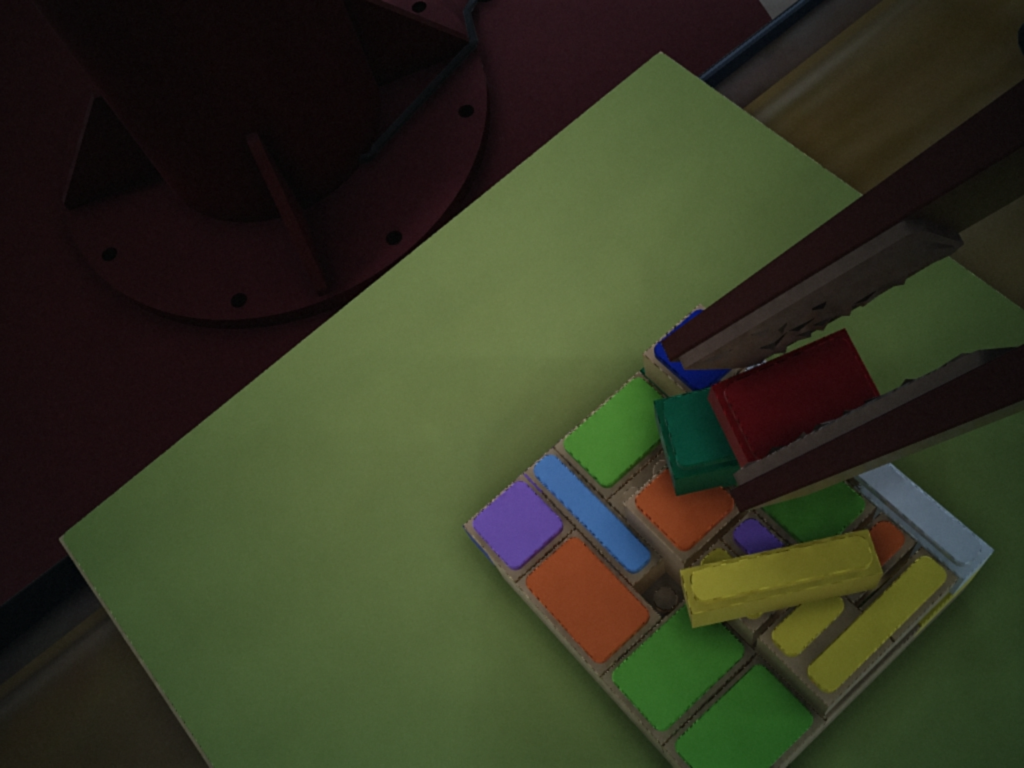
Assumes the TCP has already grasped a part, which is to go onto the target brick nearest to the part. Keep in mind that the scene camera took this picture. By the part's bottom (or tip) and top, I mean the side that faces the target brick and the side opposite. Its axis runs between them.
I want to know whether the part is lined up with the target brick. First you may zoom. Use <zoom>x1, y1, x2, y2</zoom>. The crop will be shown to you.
<zoom>560, 190, 960, 590</zoom>
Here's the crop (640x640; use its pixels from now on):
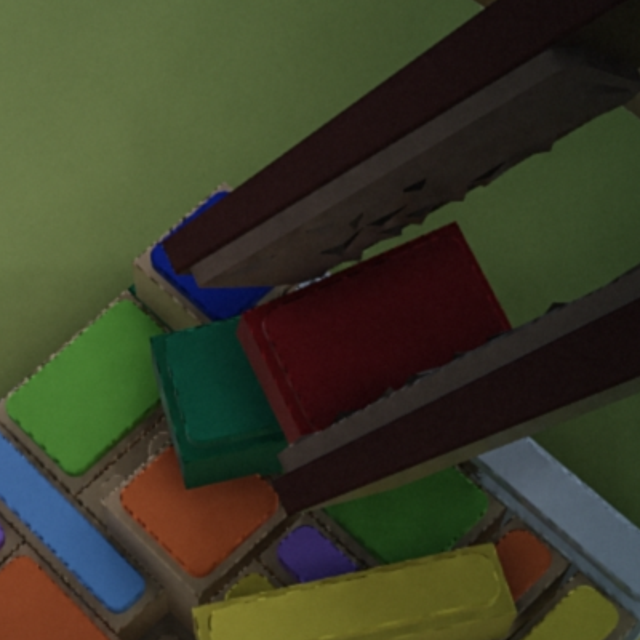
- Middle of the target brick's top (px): (307, 358)
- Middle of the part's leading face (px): (370, 355)
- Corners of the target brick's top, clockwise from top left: (159, 335), (421, 273), (461, 383), (189, 446)
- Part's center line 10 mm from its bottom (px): (384, 334)
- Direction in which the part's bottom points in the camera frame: [0.11, 0.23, 0.97]
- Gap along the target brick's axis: 4.5 mm
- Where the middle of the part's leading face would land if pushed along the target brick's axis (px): (367, 372)
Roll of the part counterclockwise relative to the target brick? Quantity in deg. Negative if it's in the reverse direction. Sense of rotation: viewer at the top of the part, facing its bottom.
11
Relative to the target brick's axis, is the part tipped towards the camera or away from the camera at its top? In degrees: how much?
12 deg towards
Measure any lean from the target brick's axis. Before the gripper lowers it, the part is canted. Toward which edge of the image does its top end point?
Right
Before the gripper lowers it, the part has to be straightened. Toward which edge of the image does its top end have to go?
Left
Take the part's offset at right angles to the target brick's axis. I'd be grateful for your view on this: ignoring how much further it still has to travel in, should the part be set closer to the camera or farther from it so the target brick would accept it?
farther
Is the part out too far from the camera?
No
